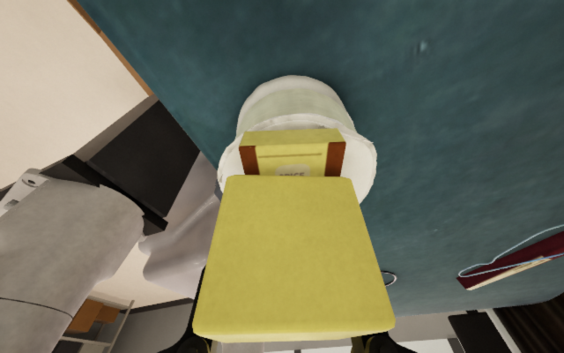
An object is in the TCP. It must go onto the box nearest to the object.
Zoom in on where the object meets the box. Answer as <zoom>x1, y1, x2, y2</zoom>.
<zoom>70, 3, 420, 353</zoom>
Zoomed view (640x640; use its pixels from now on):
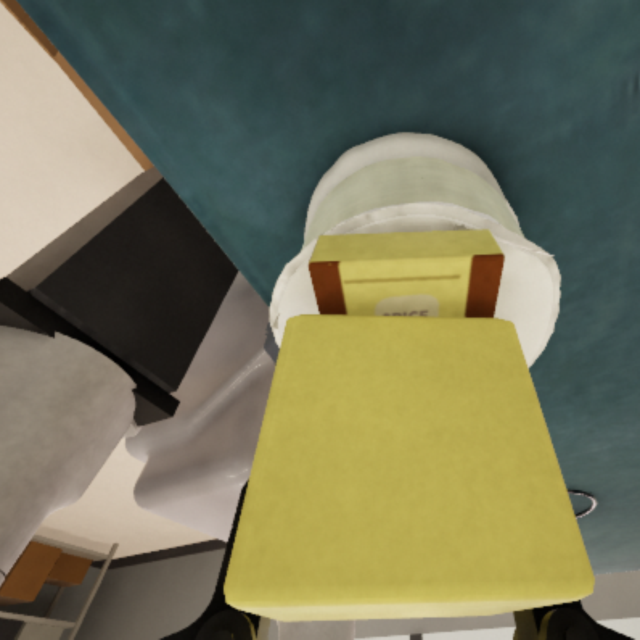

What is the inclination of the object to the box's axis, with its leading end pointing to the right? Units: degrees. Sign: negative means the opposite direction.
-0.8

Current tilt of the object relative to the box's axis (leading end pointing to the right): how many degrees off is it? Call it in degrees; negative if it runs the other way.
-0.8

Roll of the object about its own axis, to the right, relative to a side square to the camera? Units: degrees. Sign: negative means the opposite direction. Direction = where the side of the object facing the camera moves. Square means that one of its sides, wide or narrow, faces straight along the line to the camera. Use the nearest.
6.0

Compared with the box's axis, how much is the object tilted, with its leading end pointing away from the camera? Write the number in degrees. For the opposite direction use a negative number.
-5.9

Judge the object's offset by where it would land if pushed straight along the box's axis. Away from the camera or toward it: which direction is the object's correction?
Away from the camera.

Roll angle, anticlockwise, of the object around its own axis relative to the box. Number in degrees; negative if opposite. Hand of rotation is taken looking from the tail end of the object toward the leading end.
-6.8

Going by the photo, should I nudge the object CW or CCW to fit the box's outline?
Nudge it 6.8° CCW.

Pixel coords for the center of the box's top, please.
(409, 382)

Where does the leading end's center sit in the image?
(392, 376)

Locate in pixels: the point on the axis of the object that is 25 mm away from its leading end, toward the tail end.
(395, 438)

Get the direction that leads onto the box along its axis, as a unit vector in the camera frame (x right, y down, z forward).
[0.00, -0.68, 0.74]

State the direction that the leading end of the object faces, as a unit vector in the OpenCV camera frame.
[-0.02, -0.75, 0.66]

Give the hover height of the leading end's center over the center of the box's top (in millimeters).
4.7

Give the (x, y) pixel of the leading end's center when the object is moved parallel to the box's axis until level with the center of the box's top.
(392, 366)

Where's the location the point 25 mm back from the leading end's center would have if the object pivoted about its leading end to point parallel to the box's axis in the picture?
(394, 435)
